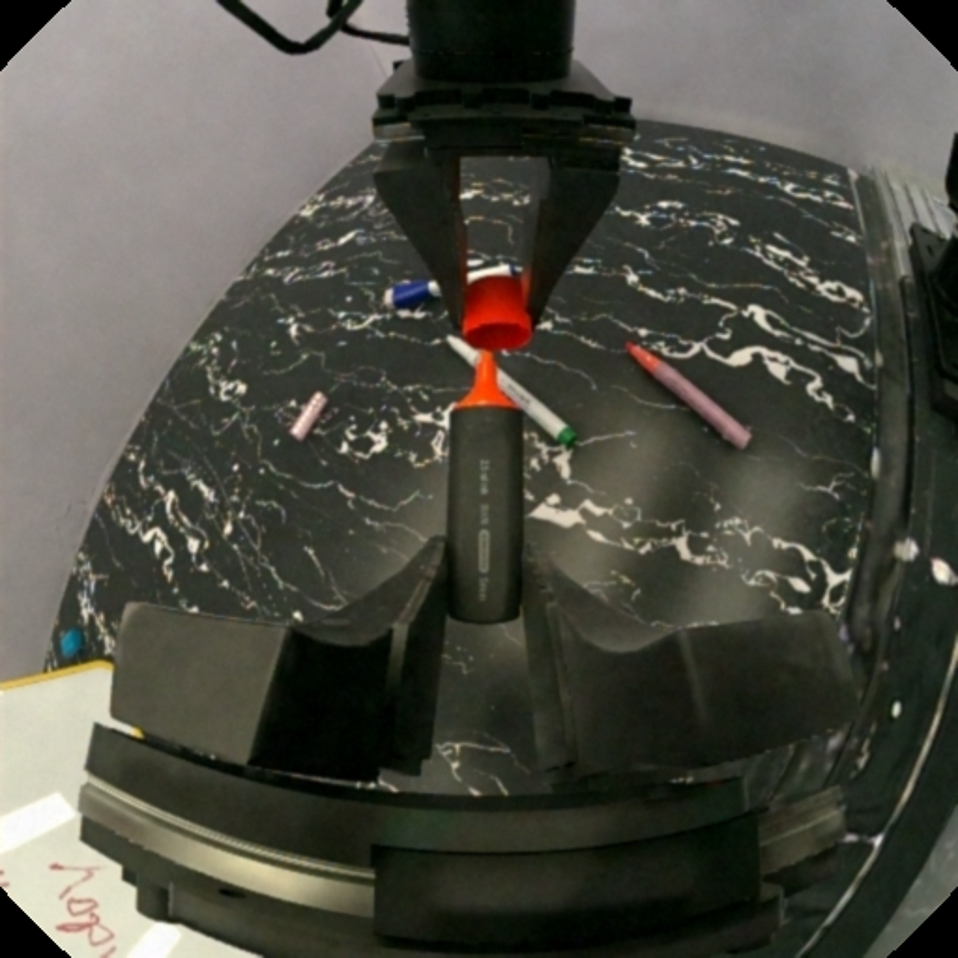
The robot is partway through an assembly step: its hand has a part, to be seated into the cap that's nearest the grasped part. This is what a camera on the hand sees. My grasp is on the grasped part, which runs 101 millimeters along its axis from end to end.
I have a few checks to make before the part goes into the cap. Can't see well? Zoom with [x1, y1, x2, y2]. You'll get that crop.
[410, 280, 600, 470]
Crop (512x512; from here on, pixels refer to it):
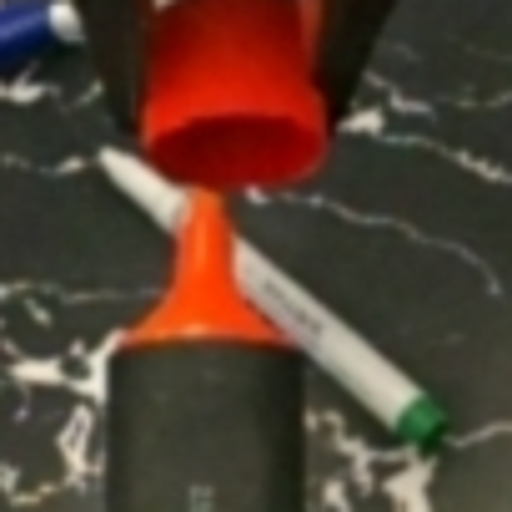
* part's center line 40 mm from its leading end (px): [204, 450]

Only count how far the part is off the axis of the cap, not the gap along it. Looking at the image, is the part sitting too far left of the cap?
Yes

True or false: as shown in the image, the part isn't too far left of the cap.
False
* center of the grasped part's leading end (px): [206, 191]

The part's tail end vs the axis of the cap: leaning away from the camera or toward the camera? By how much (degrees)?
away, 10 degrees

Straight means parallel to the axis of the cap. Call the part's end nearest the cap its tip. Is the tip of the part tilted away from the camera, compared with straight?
No
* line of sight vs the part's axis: 58 degrees
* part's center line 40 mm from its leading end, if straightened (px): [208, 427]
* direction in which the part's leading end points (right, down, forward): [0.02, -0.96, 0.26]
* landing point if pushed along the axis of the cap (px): [206, 161]

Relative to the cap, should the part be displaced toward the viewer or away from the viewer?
Toward the viewer

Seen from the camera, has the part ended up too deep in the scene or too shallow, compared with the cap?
Too deep
